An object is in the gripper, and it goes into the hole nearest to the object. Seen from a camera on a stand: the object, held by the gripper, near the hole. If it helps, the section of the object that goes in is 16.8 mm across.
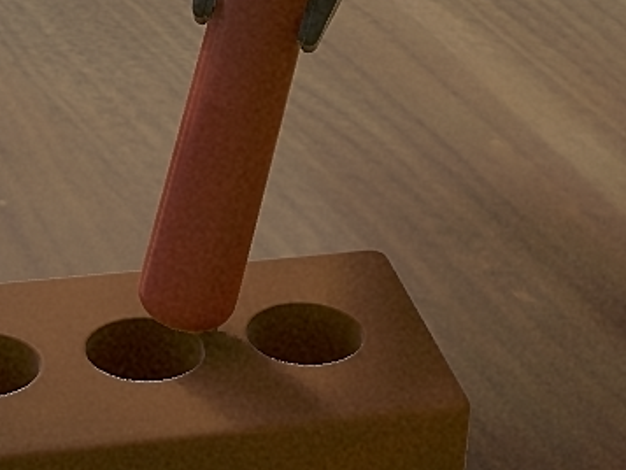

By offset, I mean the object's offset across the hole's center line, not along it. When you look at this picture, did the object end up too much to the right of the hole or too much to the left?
right
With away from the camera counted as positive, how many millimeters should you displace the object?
-4 mm
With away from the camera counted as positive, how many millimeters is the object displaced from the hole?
4 mm
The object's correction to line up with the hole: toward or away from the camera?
Toward
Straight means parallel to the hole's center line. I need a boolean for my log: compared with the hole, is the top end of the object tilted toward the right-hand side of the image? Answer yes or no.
yes
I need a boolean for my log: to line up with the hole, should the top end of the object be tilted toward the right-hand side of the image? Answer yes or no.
no
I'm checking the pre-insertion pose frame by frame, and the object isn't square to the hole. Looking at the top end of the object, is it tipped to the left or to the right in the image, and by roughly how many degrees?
To the right, about 10°
